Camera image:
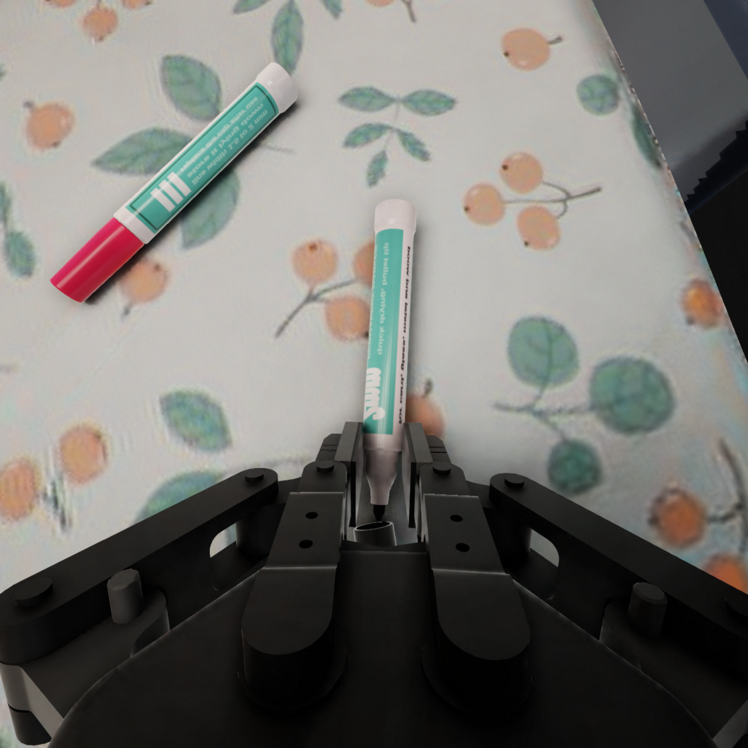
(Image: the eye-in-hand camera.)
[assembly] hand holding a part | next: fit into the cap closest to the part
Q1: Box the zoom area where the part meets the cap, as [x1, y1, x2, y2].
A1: [330, 440, 430, 540]
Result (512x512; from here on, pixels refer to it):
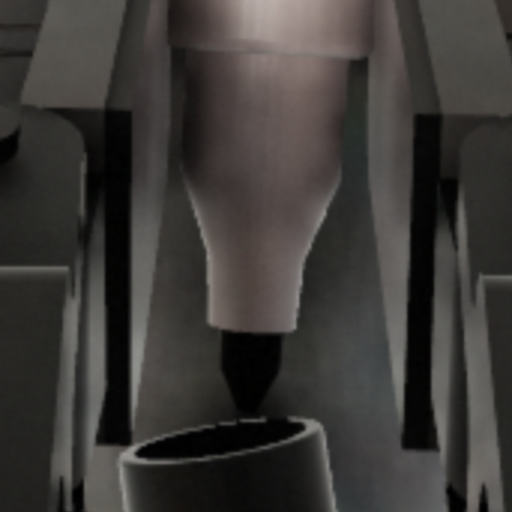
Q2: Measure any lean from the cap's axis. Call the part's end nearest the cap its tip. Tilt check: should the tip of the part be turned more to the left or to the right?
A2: right
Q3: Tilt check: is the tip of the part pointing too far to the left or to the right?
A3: left
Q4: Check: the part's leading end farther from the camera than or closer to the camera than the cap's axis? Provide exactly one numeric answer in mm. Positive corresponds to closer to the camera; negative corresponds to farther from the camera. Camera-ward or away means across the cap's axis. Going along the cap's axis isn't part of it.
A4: +0.3
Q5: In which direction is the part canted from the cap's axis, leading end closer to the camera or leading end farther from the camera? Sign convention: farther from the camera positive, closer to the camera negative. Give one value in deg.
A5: +3
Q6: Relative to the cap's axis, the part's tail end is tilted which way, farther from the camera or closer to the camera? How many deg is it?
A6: 3° closer
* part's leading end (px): (247, 410)
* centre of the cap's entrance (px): (220, 439)
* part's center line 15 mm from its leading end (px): (259, 201)
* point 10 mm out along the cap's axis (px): (200, 299)
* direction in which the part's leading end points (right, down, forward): [-0.06, 0.99, -0.16]
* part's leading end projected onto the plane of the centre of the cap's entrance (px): (251, 435)
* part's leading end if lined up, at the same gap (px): (217, 414)
